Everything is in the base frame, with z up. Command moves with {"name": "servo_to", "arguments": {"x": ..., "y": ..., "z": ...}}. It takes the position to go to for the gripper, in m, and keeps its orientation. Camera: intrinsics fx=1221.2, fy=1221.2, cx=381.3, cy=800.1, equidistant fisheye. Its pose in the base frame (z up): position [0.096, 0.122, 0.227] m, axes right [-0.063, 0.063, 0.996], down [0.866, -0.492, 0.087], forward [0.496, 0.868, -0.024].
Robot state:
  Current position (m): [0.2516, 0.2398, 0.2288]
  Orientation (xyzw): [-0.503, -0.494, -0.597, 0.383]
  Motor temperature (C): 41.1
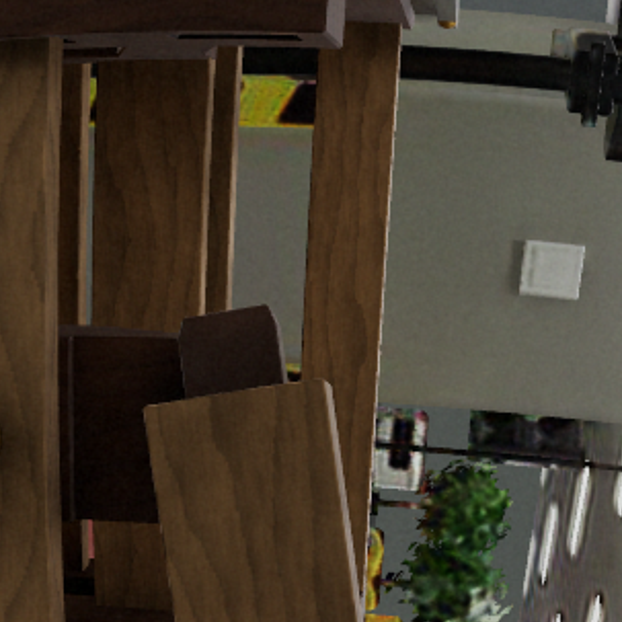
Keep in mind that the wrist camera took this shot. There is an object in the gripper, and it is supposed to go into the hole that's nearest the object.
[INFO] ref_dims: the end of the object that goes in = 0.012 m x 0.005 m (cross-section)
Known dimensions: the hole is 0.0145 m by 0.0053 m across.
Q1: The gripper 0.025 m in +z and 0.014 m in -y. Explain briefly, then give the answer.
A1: Now at [0.2516, 0.2398, 0.2288]
Move by [0.0000, -0.0140, 0.0250]
x: 0.2516 + 0.0000 = 0.2516
y: 0.2398 - 0.0140 = 0.2258
z: 0.2288 + 0.0250 = 0.2538
So: {"name": "servo_to", "arguments": {"x": 0.2516, "y": 0.2258, "z": 0.2538}}
